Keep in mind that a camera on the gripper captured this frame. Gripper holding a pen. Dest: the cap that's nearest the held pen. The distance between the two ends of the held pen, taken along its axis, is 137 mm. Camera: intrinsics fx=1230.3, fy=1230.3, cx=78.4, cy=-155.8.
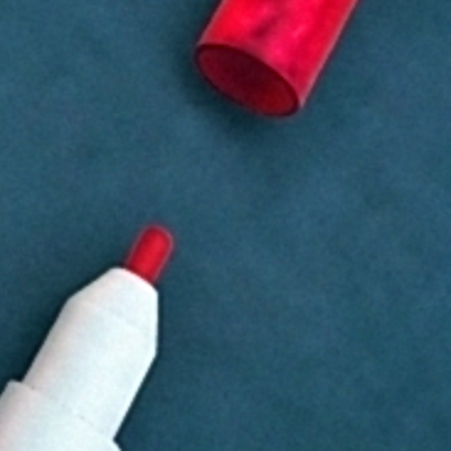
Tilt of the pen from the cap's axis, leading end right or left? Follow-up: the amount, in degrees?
left, 1°
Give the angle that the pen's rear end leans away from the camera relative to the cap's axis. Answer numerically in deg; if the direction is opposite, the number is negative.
1
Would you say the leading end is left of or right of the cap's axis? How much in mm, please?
left, 0.3 mm
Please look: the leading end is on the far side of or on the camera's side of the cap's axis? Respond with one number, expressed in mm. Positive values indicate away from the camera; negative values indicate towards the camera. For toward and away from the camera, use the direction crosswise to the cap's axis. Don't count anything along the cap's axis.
-0.4
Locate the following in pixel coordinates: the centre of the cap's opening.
(245, 82)
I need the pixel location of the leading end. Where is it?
(161, 230)
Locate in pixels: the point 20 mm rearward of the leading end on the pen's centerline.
(81, 382)
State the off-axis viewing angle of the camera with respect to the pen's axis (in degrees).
74°
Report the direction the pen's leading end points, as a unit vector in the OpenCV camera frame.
[0.49, -0.72, 0.49]
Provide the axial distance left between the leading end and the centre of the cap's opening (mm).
23.0 mm
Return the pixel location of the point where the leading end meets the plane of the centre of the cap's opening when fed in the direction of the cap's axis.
(244, 79)
